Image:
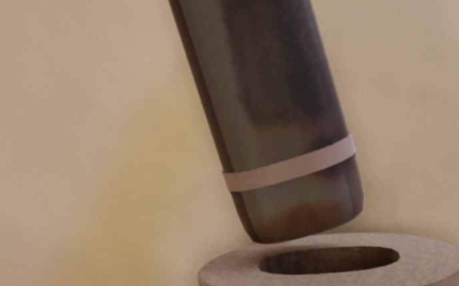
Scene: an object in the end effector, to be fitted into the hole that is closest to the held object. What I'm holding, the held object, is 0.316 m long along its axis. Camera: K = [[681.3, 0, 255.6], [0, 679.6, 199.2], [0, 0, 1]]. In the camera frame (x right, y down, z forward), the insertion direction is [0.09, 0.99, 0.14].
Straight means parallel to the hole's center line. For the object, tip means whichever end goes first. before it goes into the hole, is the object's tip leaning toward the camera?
no
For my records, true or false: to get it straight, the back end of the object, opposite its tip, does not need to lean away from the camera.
False
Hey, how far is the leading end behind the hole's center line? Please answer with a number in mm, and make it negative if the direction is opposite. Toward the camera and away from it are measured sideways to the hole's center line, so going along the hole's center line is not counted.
8
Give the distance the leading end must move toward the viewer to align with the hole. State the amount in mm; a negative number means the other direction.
8
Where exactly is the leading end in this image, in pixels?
(308, 224)
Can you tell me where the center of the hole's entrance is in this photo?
(328, 259)
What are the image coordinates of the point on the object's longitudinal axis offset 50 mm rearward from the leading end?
(246, 23)
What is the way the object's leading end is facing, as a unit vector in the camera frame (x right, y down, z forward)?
[0.30, 0.93, 0.23]
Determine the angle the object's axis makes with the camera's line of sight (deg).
73°
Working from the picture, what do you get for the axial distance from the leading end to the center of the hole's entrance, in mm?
7 mm
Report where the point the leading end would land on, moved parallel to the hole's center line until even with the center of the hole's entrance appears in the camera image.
(310, 253)
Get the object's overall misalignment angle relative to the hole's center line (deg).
13°
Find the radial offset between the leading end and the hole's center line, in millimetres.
9 mm
